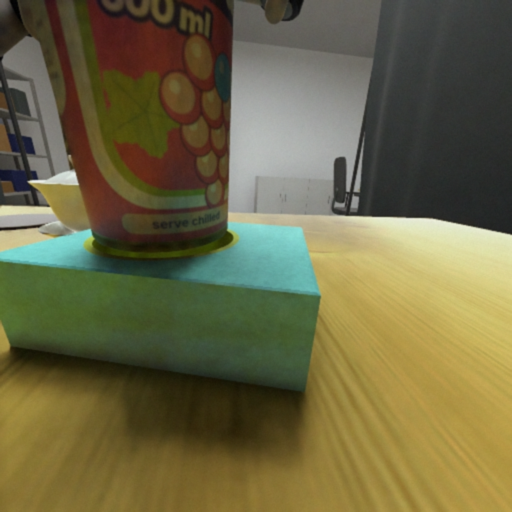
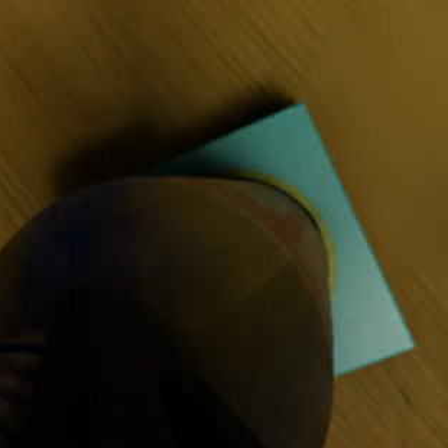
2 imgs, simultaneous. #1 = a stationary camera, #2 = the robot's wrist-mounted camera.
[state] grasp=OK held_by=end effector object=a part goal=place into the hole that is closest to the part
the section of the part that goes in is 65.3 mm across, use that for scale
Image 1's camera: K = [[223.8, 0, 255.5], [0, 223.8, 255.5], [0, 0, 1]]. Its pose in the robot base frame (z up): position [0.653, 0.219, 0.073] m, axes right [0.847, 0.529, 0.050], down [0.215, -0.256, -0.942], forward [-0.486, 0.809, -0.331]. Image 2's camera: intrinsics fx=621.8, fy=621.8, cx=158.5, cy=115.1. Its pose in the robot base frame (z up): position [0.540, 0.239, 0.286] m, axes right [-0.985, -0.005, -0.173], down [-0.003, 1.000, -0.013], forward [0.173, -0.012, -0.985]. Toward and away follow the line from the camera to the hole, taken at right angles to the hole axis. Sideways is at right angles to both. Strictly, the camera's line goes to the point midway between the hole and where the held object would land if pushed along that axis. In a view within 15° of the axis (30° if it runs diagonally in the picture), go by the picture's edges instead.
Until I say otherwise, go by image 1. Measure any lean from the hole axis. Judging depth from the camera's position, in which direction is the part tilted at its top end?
Toward the camera's position
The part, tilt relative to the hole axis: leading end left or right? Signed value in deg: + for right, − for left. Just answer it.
1
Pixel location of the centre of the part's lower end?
x=166, y=227
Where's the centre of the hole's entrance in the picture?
x=169, y=236
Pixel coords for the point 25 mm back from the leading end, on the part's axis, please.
x=161, y=178
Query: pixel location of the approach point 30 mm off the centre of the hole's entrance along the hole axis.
x=165, y=177
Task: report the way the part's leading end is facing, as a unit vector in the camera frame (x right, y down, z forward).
[-0.07, 0.89, 0.44]
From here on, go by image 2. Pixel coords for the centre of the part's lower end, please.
x=239, y=265
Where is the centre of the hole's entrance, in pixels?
x=238, y=265
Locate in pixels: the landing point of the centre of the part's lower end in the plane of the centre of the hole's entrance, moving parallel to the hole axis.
x=240, y=262
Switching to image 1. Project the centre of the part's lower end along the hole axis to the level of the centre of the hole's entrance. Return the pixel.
x=167, y=236
